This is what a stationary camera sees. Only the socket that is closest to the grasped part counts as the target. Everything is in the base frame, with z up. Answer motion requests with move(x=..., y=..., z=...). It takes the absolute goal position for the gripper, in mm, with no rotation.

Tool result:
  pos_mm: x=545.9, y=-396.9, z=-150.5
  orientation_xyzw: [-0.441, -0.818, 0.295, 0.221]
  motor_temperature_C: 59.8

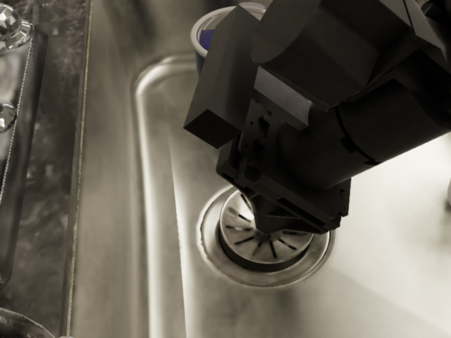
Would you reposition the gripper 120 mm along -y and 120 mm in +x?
move(x=665.9, y=-516.9, z=-150.5)
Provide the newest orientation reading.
[-0.441, -0.818, 0.295, 0.221]
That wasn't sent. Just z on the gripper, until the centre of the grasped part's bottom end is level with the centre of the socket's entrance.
move(x=545.9, y=-396.9, z=-155.9)
